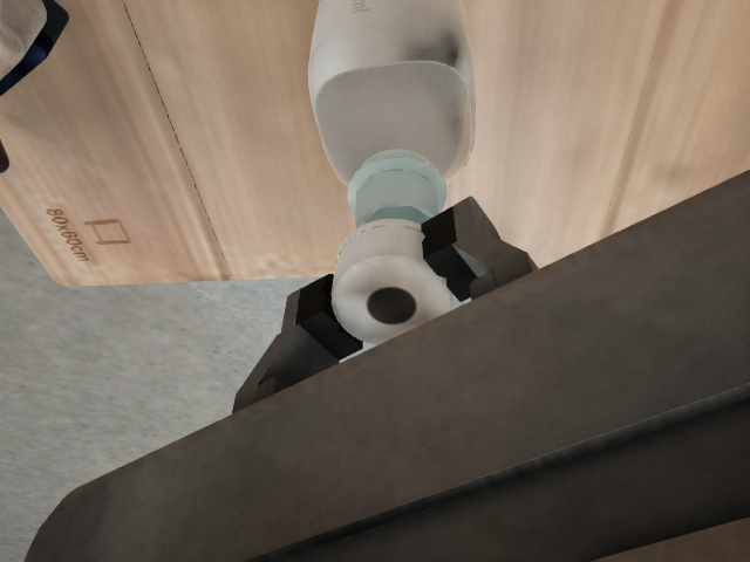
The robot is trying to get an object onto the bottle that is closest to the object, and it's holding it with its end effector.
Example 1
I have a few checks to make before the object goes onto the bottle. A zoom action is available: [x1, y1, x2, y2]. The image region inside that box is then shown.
[240, 130, 490, 380]
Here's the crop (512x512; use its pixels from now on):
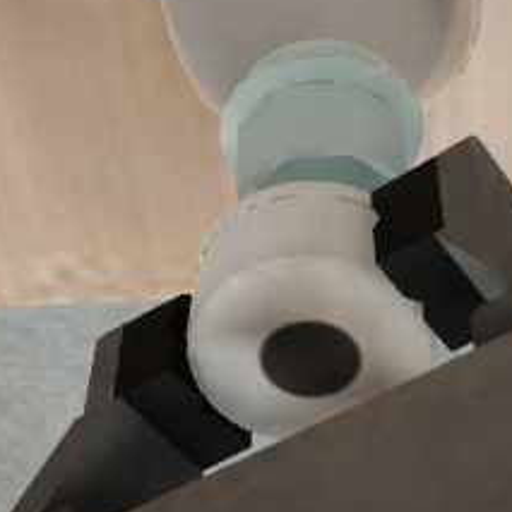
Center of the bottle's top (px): (324, 211)
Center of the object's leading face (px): (313, 276)
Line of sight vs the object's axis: 37.5°
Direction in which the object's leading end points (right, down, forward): [0.04, -0.63, 0.78]
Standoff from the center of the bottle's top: 14.7 mm
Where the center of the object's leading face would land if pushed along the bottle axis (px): (311, 198)

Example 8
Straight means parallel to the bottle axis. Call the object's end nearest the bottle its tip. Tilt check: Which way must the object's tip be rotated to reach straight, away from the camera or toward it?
The tip must be rotated 11.9° toward the camera.

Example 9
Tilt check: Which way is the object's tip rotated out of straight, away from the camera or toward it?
The tip is rotated 11.9° away from the camera.

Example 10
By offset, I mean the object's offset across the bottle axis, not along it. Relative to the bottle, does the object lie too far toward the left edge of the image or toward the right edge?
It lies too far toward the left edge.

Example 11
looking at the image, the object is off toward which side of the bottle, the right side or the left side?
the left side

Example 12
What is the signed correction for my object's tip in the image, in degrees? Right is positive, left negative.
-1.8°

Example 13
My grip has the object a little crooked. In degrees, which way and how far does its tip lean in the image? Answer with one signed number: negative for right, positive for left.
-1.8°

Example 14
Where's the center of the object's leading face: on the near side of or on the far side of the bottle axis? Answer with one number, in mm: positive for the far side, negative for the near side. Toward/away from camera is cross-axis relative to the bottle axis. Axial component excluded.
-2.7
